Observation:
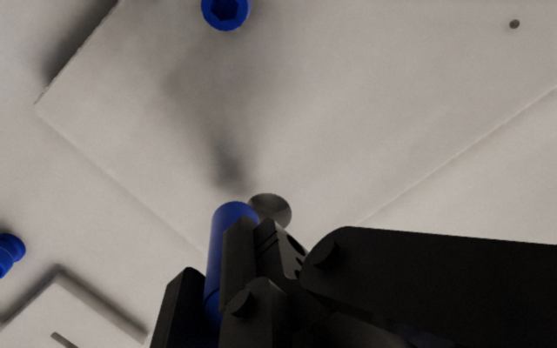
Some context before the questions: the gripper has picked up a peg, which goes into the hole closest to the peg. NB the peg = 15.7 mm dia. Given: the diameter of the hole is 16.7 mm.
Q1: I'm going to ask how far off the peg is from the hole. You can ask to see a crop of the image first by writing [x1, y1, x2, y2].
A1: [150, 80, 330, 260]
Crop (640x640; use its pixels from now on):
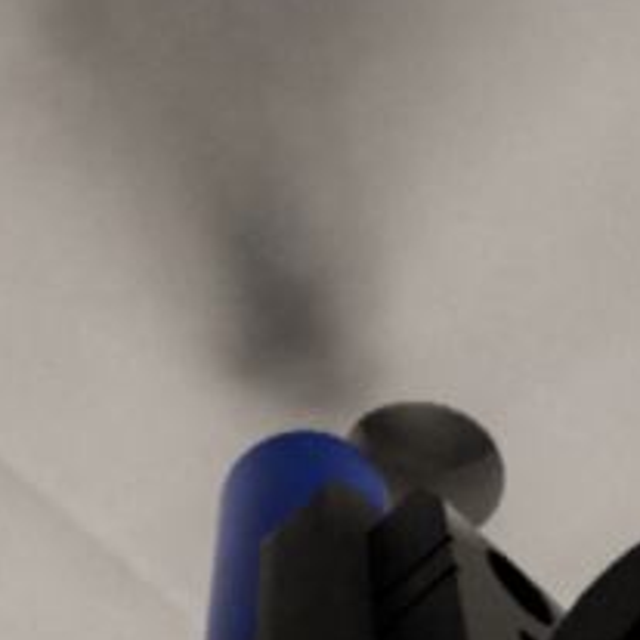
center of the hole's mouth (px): (419, 474)
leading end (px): (304, 506)
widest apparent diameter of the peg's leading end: 169 px
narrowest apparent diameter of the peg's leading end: 152 px
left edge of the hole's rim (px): (336, 455)
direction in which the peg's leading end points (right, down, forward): [-0.09, -0.34, 0.94]
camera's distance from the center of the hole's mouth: 17.0 cm
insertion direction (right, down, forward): [0.08, -0.47, 0.88]
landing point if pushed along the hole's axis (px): (322, 441)
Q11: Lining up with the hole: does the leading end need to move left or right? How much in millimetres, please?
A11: right, 10.2 mm
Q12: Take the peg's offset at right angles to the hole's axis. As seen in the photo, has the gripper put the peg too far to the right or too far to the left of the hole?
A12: It has put it too far to the left.
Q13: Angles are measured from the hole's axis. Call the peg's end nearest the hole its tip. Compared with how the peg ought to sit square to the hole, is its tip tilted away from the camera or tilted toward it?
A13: Away from the camera
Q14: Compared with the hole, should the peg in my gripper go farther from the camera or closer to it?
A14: It should go farther from the camera.
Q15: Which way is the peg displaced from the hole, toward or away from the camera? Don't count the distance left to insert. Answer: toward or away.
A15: toward
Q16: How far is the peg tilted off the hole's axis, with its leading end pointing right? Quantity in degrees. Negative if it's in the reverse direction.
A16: -7
